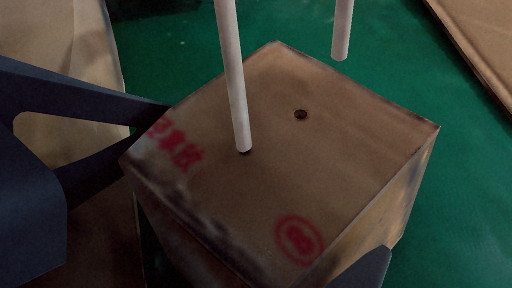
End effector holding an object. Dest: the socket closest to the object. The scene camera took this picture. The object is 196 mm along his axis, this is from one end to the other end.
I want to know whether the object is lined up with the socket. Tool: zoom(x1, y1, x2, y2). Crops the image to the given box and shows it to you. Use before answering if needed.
zoom(260, 0, 420, 160)
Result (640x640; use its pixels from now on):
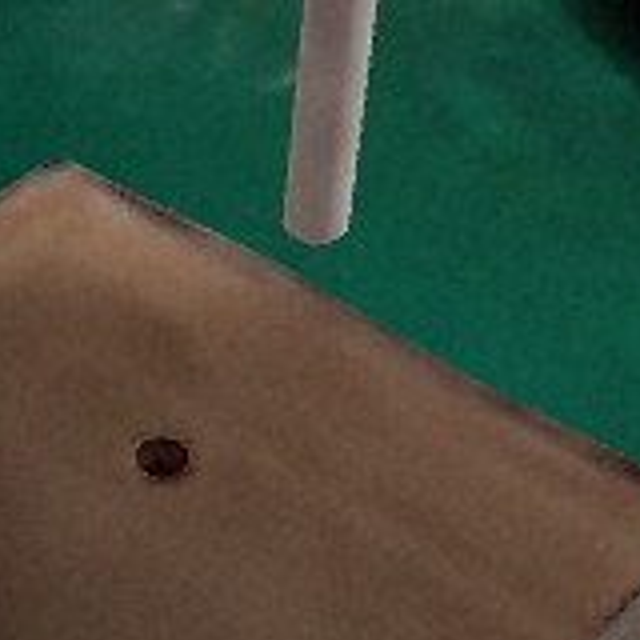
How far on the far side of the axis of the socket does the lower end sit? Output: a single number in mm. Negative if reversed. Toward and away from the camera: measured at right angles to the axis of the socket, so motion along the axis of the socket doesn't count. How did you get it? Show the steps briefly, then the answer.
Lower end at (315, 230), socket at (161, 456)
Gap along the axis ≈ 22.3 mm
Pushed straight in, it lands at (286, 446)
Its miss has a component of 20.9 px away from the camera
Scale that way ≈ 8.64 px/mm
Offset = 20.9 / 8.64 = 2.4 mm
=> 2.4
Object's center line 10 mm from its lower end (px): (328, 113)
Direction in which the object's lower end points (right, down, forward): [0.05, 0.66, 0.75]
